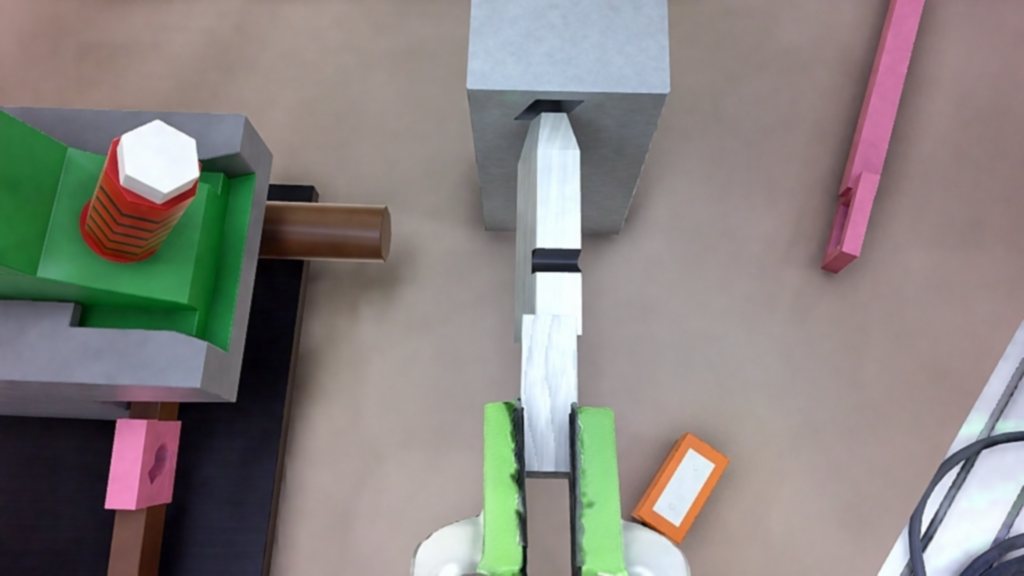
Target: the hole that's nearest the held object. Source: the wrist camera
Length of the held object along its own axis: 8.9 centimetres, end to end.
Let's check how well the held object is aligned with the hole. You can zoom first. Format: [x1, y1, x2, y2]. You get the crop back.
[450, 10, 790, 350]
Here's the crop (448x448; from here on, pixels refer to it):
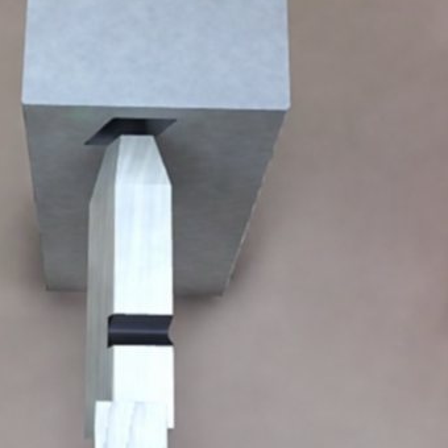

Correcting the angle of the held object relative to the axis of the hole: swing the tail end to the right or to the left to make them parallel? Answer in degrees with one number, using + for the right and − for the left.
-1

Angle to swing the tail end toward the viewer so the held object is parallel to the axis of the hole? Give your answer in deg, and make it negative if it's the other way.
-3

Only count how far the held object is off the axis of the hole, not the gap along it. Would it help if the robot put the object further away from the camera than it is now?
No

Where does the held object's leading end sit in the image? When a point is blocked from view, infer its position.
(129, 140)

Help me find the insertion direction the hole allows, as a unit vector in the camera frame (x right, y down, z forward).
[0.03, -0.96, 0.29]

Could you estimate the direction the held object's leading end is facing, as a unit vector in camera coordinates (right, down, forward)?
[0.02, -0.94, 0.34]

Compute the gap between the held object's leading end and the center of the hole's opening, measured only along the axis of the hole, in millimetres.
1 mm

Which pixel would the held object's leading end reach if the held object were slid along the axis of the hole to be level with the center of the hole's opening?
(129, 136)
